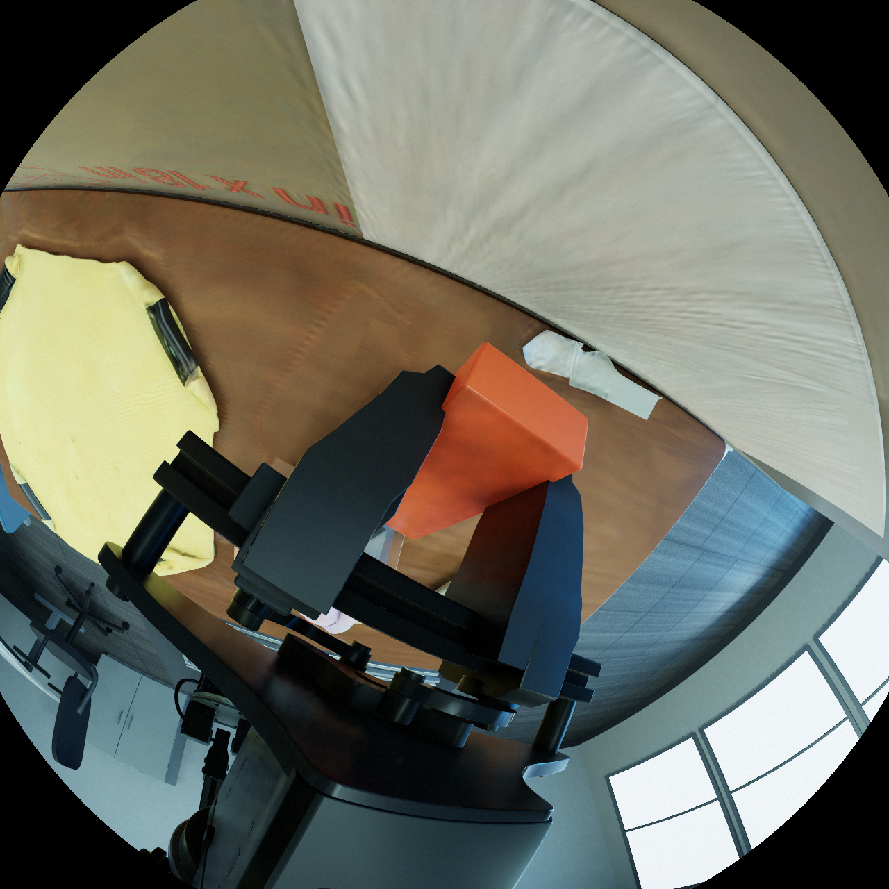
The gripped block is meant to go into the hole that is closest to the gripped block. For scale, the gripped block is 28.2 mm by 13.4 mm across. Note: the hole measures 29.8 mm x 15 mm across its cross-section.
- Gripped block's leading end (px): [390, 509]
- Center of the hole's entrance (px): [350, 531]
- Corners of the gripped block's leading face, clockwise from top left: [366, 477], [426, 512], [413, 540], [351, 505]
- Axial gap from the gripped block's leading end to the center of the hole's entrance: 11.8 mm
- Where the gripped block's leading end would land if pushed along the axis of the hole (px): [378, 518]

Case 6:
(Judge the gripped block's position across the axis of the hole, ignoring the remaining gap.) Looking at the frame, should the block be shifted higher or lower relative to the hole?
Lower

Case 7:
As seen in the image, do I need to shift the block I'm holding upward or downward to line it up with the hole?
downward

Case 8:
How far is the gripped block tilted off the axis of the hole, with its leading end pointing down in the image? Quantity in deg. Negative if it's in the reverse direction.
-8

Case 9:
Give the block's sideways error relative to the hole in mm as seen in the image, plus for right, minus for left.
+11.5 mm

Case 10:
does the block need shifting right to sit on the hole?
no

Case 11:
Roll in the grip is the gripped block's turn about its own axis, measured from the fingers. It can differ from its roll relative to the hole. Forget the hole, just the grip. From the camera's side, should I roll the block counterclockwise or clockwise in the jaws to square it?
clockwise

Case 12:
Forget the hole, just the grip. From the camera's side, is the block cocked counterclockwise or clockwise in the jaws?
counterclockwise

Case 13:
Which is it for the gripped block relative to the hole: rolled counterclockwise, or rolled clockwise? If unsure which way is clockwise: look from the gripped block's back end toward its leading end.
Clockwise
